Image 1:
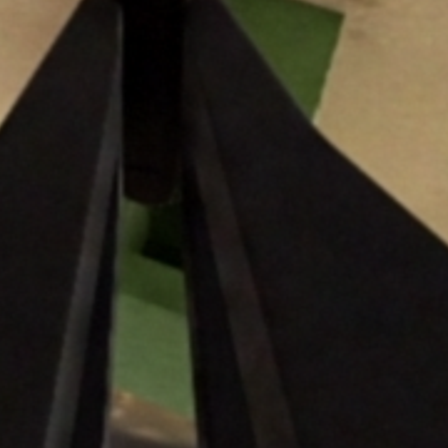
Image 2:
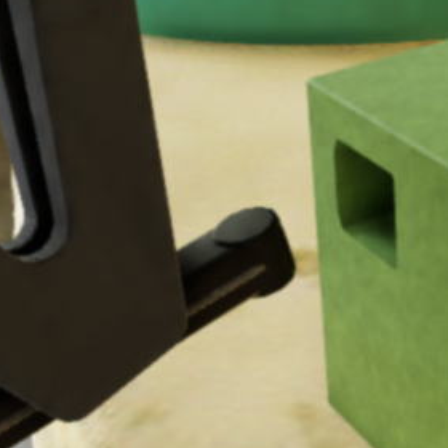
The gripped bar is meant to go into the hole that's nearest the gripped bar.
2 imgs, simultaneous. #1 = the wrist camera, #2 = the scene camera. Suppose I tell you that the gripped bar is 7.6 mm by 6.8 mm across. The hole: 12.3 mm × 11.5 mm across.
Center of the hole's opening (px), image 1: (179, 218)
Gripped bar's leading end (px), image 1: (154, 182)
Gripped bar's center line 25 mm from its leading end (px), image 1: (154, 33)
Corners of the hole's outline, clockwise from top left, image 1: (147, 157), (243, 191), (213, 283), (113, 245)
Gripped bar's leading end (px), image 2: (280, 233)
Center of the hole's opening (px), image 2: (364, 202)
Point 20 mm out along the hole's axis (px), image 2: (199, 256)
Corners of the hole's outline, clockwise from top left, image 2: (332, 135), (393, 175), (397, 272), (338, 226)
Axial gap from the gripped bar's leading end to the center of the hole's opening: 1.19 cm
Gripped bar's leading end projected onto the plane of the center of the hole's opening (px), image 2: (377, 201)
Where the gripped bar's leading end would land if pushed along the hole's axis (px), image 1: (154, 220)
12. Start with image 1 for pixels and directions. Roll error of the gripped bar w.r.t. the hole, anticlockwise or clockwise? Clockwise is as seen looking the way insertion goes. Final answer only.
Anticlockwise
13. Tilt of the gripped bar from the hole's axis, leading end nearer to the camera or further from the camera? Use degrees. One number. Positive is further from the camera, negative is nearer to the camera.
-12
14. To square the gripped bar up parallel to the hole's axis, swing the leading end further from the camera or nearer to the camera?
Further
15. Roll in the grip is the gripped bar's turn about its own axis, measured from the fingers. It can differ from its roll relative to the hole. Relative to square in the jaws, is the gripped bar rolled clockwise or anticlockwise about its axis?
Clockwise
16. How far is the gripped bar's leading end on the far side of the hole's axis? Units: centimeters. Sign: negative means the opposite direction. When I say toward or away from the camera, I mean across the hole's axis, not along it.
-0.04
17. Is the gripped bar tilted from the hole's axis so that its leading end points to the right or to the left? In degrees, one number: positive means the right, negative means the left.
1
